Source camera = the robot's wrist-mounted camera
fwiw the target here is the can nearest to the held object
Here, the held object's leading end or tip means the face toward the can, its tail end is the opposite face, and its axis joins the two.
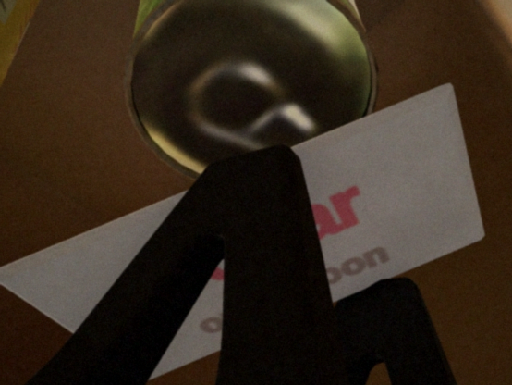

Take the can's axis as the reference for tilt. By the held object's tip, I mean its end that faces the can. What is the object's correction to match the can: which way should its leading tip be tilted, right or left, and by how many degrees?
Right, 9 degrees
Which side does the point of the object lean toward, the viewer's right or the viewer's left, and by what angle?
The viewer's left, 9°
